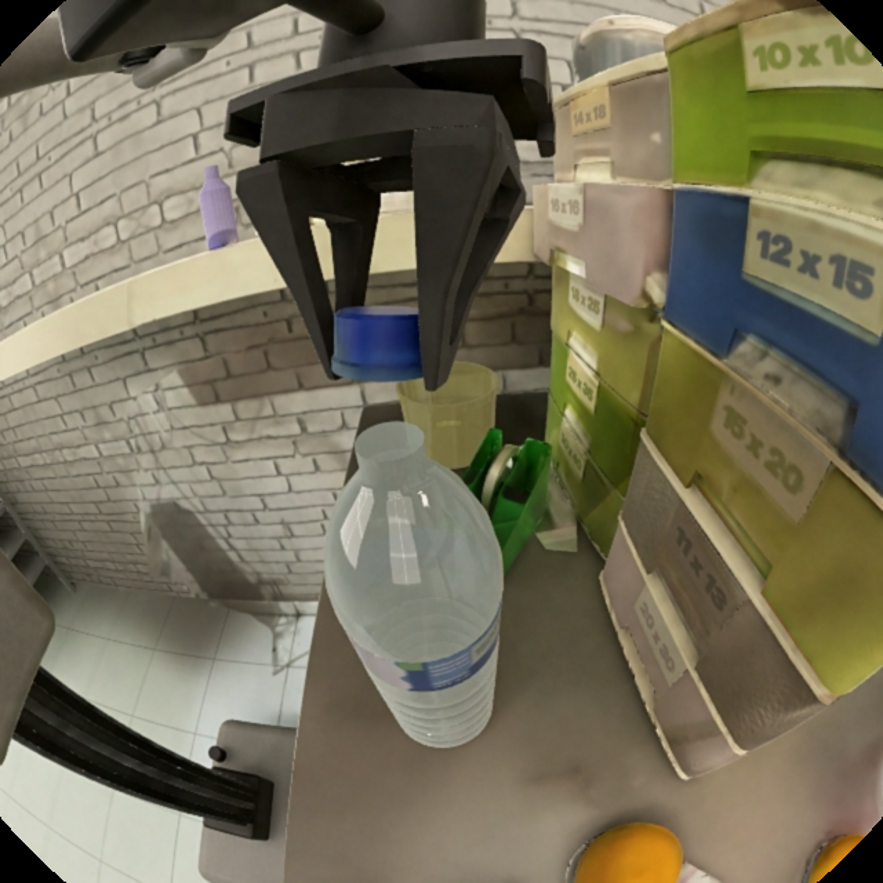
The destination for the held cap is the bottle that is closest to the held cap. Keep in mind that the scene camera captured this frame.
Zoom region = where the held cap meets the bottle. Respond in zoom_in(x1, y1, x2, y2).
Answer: zoom_in(250, 270, 510, 530)
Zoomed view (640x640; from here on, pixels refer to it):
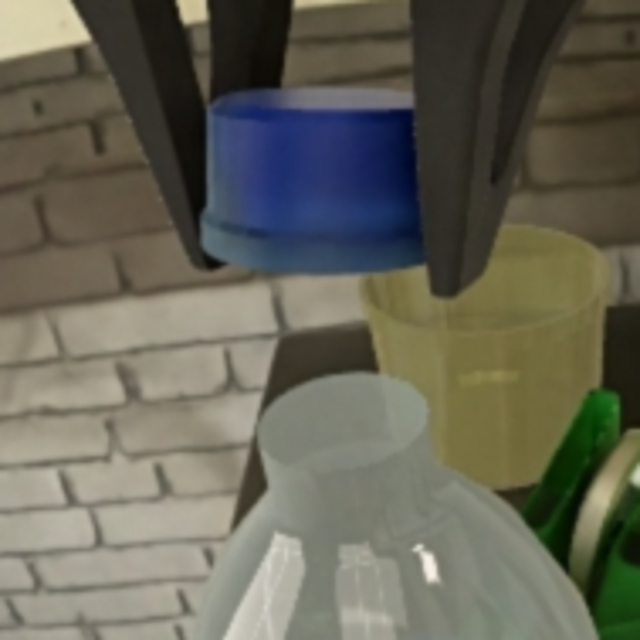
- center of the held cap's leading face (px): (327, 239)
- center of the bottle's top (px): (341, 418)
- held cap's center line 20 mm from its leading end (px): (330, 97)
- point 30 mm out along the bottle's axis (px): (310, 232)
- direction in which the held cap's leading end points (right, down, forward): [-0.06, 0.91, 0.41]
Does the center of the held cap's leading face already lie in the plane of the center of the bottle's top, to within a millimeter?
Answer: no
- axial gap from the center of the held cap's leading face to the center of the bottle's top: 26 mm
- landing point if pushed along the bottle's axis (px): (353, 398)
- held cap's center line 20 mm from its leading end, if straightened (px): (307, 102)
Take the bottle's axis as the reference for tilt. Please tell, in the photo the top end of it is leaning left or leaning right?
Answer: right
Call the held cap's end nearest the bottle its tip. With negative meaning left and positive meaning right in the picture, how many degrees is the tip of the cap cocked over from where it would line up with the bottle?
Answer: -9°
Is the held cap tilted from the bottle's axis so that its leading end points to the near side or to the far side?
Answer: near side
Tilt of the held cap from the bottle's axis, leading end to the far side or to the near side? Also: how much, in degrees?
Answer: near side, 8°
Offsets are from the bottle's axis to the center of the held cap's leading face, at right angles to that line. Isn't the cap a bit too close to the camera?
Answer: No
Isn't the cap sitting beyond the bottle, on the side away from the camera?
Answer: Yes
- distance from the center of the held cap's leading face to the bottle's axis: 5 mm
